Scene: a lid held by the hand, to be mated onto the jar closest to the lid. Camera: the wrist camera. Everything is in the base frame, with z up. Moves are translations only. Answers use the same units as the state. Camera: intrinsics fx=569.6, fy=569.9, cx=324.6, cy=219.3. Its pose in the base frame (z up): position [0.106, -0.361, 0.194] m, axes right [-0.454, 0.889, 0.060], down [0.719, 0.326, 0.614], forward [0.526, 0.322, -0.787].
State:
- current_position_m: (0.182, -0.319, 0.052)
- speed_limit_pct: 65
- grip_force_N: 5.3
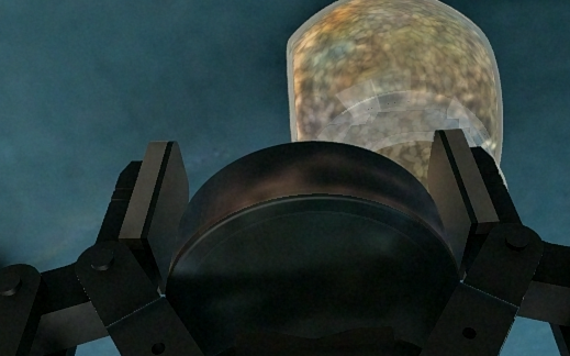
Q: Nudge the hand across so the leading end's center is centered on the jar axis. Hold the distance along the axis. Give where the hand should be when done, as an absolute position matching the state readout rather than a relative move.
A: (0.180, -0.285, 0.052)
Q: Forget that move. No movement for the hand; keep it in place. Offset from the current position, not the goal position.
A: (0.000, 0.000, 0.000)
